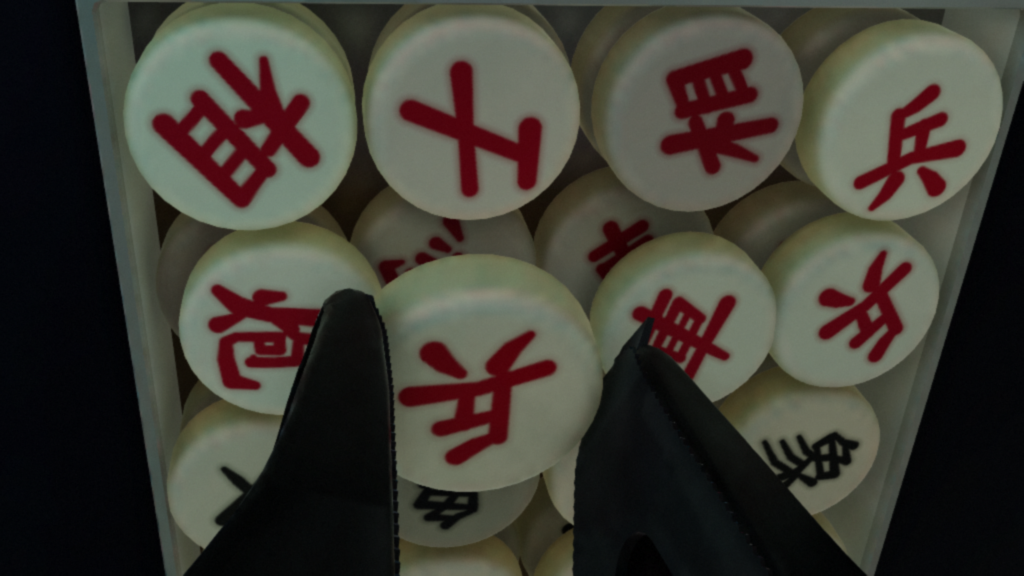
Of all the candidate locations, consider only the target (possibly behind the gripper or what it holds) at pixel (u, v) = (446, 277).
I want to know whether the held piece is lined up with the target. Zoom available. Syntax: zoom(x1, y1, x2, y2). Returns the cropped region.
zoom(100, 0, 640, 540)
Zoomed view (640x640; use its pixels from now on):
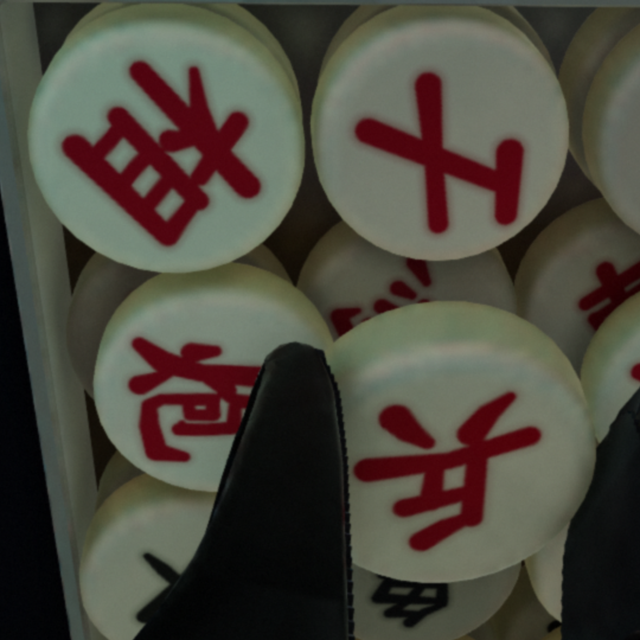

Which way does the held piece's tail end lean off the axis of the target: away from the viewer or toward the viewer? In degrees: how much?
away, 3.2°

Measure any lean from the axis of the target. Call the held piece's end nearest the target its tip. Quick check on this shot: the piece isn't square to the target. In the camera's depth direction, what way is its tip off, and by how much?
Toward the camera, 3.2°

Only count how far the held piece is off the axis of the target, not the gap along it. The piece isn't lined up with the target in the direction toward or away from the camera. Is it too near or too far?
Too near

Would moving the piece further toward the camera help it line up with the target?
No

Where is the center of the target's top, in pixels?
[410, 329]

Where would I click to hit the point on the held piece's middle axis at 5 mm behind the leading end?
[443, 449]

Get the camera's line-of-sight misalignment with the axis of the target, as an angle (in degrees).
29.1°

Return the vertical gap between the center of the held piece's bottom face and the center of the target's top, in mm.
32 mm

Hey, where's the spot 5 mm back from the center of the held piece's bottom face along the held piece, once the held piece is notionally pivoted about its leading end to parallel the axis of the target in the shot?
[446, 446]

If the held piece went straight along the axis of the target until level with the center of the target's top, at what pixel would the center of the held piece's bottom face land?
[400, 267]

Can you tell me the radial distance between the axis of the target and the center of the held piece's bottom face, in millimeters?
8 mm

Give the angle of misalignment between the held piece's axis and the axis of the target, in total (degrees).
4.7°
